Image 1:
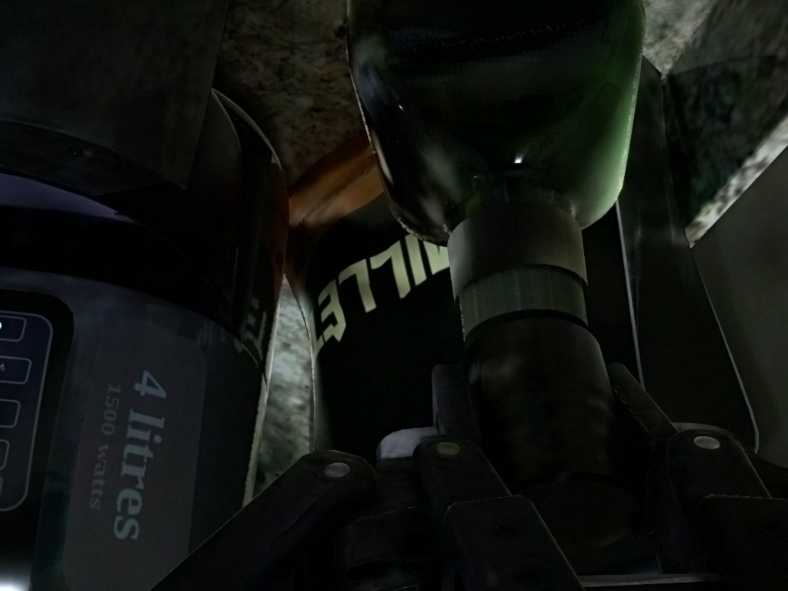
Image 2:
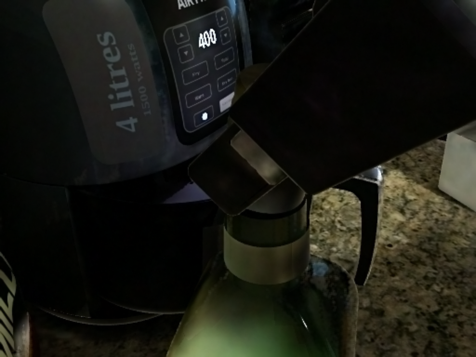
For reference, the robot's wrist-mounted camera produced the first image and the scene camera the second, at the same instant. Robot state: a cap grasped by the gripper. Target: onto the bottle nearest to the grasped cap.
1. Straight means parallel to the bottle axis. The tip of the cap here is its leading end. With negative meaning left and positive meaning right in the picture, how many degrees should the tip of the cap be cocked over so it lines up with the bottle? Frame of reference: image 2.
13.1°

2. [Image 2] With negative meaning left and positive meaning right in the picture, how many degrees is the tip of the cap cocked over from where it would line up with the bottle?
-13.1°

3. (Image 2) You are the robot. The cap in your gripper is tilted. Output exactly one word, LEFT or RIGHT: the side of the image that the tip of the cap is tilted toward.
LEFT

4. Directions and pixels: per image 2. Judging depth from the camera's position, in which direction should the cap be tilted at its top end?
Away from the camera's position

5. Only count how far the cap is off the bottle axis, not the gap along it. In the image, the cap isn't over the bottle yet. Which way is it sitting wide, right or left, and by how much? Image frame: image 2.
Left, 2 mm

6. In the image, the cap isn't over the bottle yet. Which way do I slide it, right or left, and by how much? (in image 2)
Right, 2 mm
